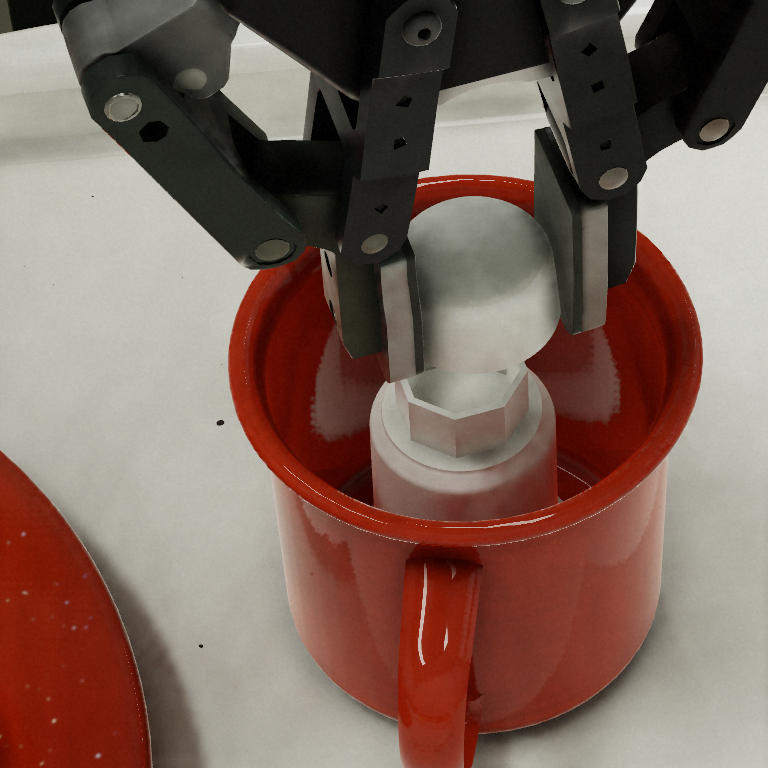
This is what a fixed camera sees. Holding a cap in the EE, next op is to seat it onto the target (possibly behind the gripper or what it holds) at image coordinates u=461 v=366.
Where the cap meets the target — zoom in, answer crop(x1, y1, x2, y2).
crop(280, 210, 700, 630)
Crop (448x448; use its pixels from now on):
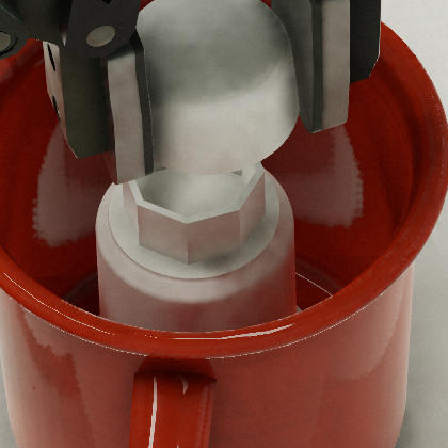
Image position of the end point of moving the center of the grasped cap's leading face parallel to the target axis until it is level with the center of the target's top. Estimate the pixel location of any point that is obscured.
[211, 209]
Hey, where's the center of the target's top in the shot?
[193, 167]
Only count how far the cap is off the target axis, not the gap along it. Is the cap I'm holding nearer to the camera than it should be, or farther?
It's nearer than it should be.
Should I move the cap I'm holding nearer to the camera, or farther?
I should move it farther.
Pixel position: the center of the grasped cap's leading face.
[208, 102]
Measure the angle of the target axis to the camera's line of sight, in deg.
39°
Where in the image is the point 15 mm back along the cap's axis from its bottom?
[205, 47]
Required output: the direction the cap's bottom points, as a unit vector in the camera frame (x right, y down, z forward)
[0.06, 0.62, 0.79]
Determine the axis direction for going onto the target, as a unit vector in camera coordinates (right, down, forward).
[0.05, 0.63, 0.78]
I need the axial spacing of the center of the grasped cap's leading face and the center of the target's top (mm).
30 mm
